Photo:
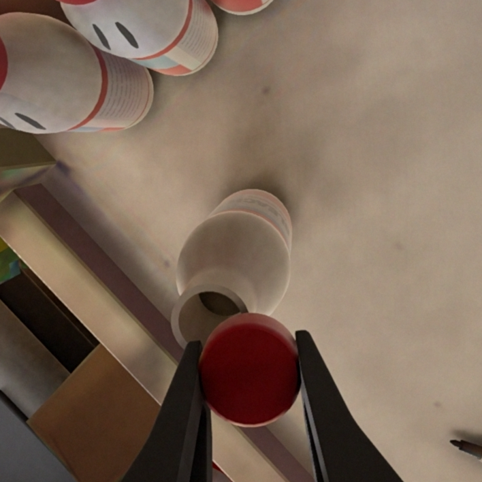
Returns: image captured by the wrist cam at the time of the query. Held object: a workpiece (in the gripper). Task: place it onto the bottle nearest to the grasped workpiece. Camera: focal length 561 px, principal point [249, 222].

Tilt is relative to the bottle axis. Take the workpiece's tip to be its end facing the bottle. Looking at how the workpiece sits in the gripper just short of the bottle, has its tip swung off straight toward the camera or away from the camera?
Its tip has swung 10.2° away from the camera.
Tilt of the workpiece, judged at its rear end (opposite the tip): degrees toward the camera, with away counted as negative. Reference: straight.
10.2°
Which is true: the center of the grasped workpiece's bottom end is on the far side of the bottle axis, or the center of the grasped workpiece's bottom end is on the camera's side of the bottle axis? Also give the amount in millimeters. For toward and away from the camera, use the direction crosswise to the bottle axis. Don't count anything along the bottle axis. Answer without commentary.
Far side, 4.9 mm
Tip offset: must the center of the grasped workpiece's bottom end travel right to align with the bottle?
No
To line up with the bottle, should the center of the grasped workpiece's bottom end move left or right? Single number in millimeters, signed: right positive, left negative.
-13.1
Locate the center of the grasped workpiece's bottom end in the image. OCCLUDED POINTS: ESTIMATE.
[251, 361]
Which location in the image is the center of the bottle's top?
[210, 322]
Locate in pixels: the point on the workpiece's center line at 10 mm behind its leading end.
[249, 371]
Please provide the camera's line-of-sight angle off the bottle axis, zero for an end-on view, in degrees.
21.6 degrees
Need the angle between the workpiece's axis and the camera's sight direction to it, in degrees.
13.9 degrees
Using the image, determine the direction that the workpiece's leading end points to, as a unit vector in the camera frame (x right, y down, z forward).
[0.04, 0.00, 1.00]
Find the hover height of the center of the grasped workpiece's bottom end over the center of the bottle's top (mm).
4.5 mm
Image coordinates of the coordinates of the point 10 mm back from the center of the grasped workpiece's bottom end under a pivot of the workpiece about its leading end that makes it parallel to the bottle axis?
[247, 378]
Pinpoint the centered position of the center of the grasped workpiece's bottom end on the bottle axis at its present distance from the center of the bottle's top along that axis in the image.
[207, 328]
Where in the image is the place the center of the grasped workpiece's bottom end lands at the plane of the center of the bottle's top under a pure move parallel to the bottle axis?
[252, 354]
